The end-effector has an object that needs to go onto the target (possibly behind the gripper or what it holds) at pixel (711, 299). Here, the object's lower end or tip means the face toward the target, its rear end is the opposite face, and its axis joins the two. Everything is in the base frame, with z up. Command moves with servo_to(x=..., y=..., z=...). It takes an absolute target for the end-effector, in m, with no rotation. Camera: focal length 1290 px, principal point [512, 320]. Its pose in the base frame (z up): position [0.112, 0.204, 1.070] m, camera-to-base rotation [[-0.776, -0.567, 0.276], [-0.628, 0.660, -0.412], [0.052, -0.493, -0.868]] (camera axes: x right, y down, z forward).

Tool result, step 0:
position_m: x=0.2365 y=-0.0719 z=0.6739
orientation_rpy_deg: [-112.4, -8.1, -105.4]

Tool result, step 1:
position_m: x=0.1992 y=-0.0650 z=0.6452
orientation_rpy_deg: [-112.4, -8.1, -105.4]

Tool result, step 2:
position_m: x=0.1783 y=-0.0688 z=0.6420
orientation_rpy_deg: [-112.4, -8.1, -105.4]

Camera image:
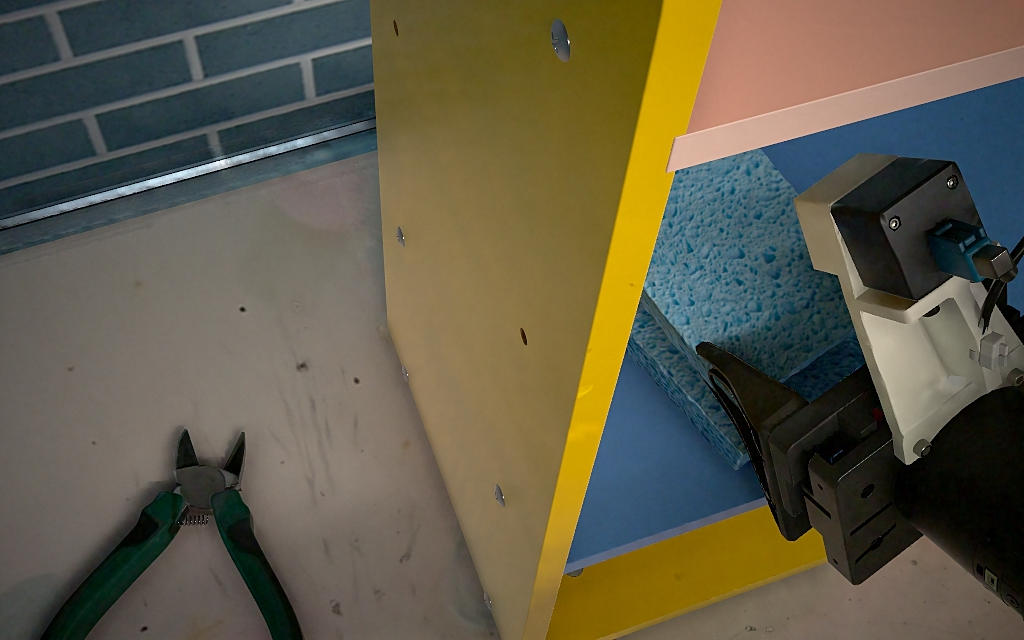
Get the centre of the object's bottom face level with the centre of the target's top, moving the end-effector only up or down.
servo_to(x=0.1783, y=-0.0688, z=0.6192)

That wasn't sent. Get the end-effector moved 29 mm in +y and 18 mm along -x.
servo_to(x=0.1603, y=-0.0398, z=0.6420)

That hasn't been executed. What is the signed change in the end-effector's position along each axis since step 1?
x=-0.0209 y=-0.0038 z=-0.0032
